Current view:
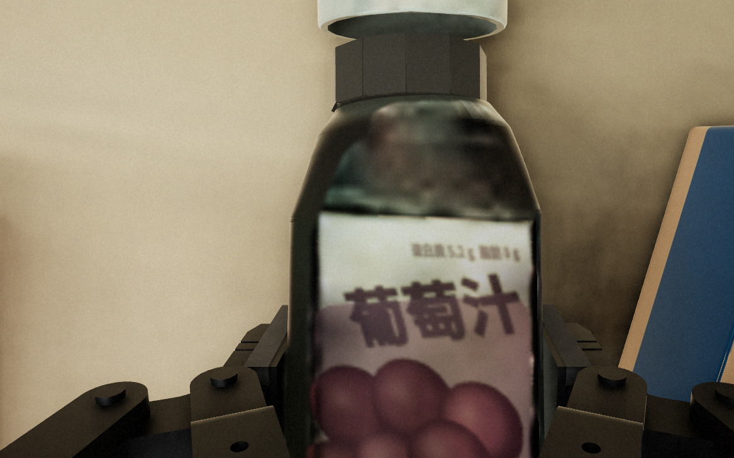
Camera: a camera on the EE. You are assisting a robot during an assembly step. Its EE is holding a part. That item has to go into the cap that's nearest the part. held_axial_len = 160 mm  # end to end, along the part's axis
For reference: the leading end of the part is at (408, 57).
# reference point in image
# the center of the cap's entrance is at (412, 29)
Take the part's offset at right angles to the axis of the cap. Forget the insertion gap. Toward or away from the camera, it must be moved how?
Toward the camera
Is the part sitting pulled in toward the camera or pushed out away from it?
Pushed out away from the camera, 5.9 mm.
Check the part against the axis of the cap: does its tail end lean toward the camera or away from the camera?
toward
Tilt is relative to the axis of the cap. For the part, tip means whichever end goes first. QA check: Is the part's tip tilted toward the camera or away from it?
The tip is tilted 9° away from the camera.
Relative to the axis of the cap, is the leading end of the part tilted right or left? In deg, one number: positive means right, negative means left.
-1
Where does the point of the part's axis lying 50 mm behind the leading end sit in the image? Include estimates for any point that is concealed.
(410, 265)
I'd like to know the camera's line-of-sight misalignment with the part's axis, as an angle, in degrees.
74 degrees
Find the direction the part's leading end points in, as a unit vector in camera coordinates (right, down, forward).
[-0.01, -1.00, 0.03]
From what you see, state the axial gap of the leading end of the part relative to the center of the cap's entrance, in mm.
5.5 mm
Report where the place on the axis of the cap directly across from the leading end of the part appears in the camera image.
(411, 53)
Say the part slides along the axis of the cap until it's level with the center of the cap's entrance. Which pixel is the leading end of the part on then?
(408, 33)
